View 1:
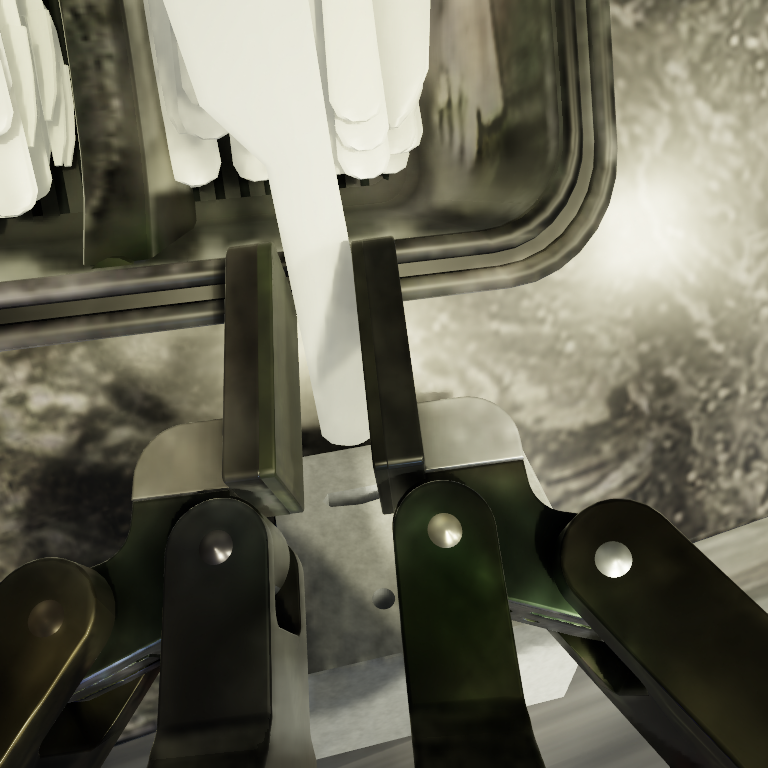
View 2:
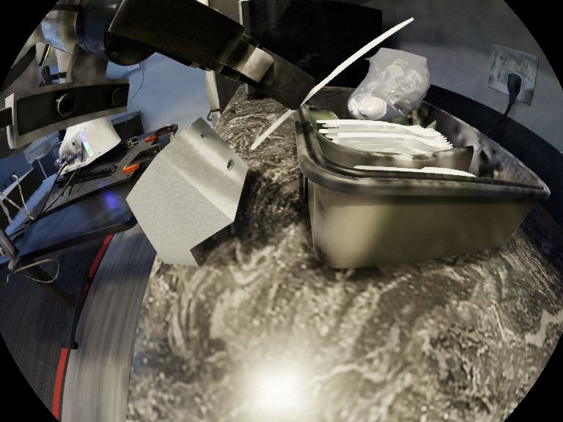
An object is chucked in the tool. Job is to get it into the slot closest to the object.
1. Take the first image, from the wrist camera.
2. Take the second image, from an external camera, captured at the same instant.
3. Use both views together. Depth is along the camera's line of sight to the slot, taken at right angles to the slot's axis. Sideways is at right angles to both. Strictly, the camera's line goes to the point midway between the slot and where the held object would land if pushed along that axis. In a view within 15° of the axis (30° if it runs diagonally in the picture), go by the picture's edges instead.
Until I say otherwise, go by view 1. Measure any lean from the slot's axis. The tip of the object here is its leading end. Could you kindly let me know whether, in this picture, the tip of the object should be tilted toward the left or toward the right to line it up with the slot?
The tip should be tilted toward the left.

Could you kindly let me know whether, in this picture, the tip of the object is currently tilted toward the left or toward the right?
The tip is tilted toward the right.

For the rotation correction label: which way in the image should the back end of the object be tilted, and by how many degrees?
Right, 6.3°

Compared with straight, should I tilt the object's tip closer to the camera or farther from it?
Closer to the camera.
